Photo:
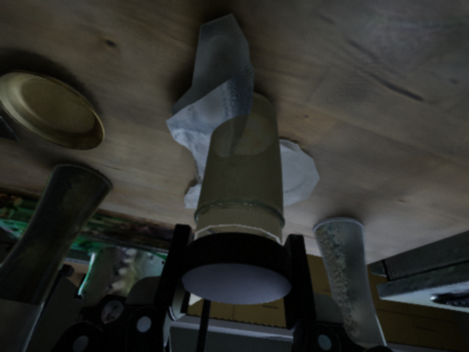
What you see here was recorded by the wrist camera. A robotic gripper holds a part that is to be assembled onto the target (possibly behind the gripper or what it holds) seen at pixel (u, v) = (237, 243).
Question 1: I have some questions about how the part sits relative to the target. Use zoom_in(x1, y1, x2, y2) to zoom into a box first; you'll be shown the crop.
zoom_in(160, 170, 320, 330)
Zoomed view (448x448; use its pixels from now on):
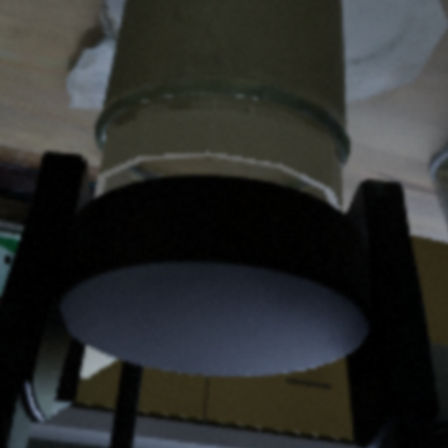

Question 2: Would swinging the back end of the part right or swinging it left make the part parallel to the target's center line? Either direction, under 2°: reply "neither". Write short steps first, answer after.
Leading end at (215, 249)
10 mm back along its center line: (212, 308)
If it were straight, that would be at (211, 310)
The difference has a component of 1.3 px right
At about 6.13 px/mm, that's 1.3 / 6.13 = 0.2 mm
Its back end leans asin(0.2 / 10) = 1° that way, so its leading end points left
Answer: neither

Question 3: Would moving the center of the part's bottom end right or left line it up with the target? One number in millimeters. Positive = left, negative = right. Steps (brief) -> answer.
Leading end at (215, 249), target at (216, 207)
Gap along the axis ≈ 7.5 mm
Pushed straight on, it lands at (219, 207)
Its miss has a component of 3.2 px right
Scale that way ≈ 5.55 px/mm
Offset = 3.2 / 5.55 = 0.6 mm
Answer: 0.6

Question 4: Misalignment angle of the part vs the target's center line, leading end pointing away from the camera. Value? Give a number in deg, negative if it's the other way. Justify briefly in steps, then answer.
If it were straight, the part would be seen about 73° from end-on
It's seen about 64° from end-on
Its back end leans 73 - 64 = 9° closer to the camera, so its leading end points farther from the camera
Answer: 9

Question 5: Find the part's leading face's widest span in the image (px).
297 px

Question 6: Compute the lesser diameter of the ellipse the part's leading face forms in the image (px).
135 px

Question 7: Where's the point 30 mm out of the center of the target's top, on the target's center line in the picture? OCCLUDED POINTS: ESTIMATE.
(200, 397)

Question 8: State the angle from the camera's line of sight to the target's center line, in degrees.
69°
